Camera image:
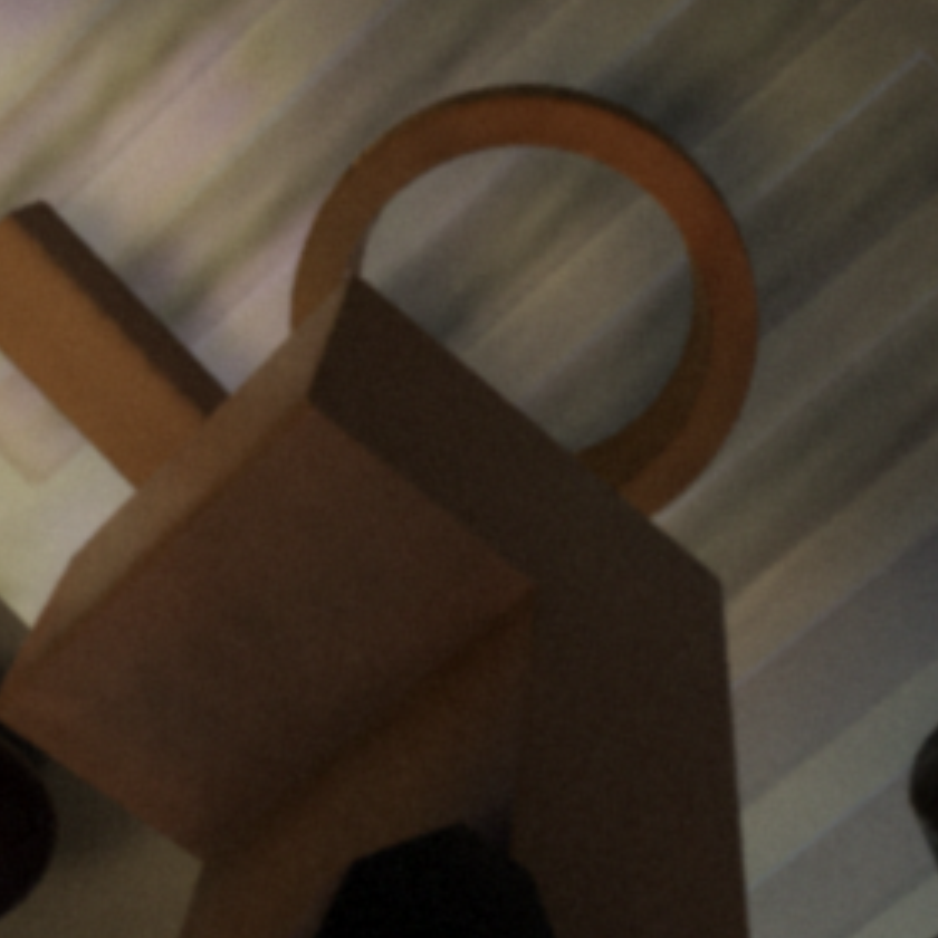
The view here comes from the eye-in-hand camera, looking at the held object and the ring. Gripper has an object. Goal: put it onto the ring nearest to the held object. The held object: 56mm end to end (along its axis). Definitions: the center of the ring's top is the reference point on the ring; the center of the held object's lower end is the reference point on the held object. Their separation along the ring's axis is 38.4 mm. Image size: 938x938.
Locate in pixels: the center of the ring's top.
(522, 331)
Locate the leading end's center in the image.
(391, 566)
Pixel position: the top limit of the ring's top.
(524, 92)
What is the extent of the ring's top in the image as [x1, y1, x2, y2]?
[287, 93, 760, 553]
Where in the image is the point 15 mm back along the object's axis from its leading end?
(351, 733)
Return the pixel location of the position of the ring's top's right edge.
(761, 334)
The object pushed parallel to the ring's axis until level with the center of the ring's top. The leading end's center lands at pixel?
(435, 404)
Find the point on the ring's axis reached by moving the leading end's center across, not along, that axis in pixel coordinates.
(512, 466)
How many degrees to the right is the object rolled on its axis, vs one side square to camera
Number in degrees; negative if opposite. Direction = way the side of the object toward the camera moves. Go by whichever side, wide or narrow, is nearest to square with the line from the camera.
+30
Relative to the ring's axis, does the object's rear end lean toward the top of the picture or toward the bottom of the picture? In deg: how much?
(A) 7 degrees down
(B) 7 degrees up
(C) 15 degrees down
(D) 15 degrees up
C
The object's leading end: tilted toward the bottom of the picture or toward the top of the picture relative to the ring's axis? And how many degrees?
15 degrees up
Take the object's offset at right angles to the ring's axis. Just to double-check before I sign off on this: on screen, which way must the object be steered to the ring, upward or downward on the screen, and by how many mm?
Upward, 6.5 mm
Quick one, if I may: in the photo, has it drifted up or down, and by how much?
Down, 6.5 mm
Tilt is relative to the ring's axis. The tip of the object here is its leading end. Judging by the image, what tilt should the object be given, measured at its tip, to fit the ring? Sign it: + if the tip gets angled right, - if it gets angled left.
-3°
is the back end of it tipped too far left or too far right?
left
